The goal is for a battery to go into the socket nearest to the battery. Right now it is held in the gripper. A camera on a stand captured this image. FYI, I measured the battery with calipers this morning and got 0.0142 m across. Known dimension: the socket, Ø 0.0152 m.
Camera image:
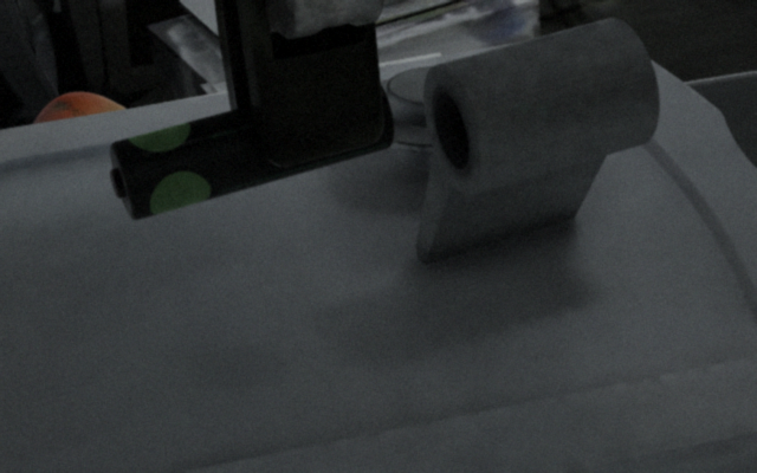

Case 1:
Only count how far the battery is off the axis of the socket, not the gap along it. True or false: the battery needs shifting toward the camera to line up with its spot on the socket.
False
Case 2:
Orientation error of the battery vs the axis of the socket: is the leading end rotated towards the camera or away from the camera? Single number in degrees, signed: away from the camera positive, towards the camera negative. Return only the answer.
0
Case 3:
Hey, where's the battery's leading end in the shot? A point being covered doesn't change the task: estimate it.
(381, 110)
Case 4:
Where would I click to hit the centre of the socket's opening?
(451, 130)
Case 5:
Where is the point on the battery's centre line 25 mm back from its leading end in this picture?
(253, 146)
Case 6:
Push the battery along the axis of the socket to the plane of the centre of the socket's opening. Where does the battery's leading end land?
(448, 92)
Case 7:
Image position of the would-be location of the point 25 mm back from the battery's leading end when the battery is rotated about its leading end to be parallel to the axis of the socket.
(252, 145)
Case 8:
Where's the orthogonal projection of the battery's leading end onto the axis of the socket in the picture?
(385, 149)
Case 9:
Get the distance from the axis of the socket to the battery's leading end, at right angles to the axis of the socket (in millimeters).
8
